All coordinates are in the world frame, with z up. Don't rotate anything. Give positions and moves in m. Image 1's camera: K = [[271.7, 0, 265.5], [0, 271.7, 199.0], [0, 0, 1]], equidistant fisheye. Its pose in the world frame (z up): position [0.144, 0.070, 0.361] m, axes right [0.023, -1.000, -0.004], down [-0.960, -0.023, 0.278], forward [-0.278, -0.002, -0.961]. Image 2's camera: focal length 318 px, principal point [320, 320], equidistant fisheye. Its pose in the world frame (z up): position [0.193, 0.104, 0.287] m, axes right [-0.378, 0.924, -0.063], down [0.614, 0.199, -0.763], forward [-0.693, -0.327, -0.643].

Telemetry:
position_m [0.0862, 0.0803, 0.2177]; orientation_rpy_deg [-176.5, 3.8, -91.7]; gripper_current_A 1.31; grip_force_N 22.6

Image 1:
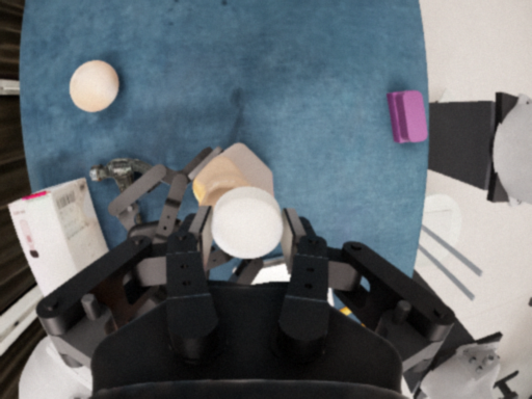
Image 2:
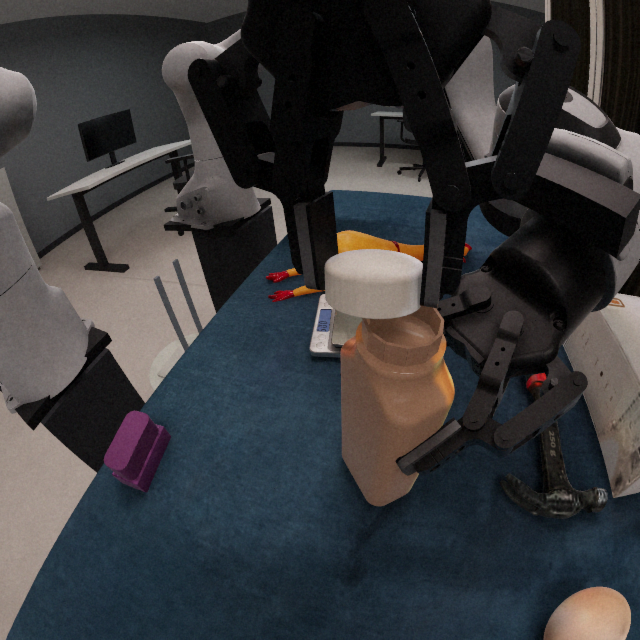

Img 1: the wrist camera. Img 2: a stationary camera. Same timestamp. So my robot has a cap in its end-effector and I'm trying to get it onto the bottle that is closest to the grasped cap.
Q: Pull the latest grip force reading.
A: 22.6 N

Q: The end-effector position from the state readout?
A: [0.0862, 0.0803, 0.2177]
